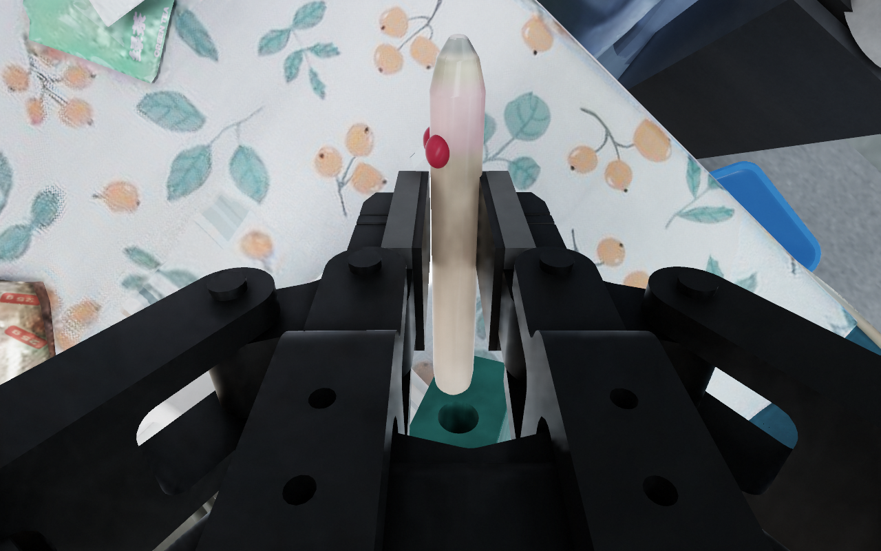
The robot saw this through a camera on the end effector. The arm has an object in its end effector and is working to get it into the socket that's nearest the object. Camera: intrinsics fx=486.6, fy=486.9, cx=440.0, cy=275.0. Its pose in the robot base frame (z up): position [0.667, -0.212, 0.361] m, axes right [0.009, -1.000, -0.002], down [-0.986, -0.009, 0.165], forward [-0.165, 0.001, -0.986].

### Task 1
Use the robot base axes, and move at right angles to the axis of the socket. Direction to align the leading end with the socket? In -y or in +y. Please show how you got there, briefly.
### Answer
Move right ≈ 1.8 mm, along [-0.02, -1.00, 0.04]
Move away from the camera ≈ 1.6 mm, along [0.39, -0.05, -0.92]
y: 1.8 × -1.0 + 1.6 × -0.05 = -1.9 mm
Final answer: -y

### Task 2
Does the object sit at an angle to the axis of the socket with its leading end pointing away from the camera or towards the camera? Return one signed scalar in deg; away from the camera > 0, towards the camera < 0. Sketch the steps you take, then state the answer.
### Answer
If it were straight, the object would be seen about 44° from end-on
It's seen about 45° from end-on
Its tail end leans 45 - 44 = 1° away from the camera, so its leading end points towards the camera
Final answer: -1

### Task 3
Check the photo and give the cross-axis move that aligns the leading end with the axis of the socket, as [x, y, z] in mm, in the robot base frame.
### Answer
[0.6, -1.9, -1.3]

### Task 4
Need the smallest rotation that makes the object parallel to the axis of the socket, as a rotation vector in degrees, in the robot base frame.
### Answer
[0, 0, -1]

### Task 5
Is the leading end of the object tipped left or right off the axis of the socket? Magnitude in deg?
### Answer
right, 1 degree

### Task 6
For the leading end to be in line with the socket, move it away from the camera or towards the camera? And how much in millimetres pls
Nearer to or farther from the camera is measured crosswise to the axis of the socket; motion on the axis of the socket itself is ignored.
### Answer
away, 1.6 mm

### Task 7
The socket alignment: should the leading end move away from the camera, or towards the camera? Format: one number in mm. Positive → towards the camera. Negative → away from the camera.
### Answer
-1.6
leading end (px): (453, 388)
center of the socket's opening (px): (458, 416)
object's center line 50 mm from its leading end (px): (455, 234)
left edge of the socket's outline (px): (437, 416)
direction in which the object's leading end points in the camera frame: [0.00, 0.84, 0.54]
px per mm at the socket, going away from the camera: 2.6

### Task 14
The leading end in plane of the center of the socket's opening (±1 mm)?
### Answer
no
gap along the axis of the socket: 13.5 mm
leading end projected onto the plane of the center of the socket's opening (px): (452, 420)
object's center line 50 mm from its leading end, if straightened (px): (457, 234)
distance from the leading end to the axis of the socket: 2.4 mm
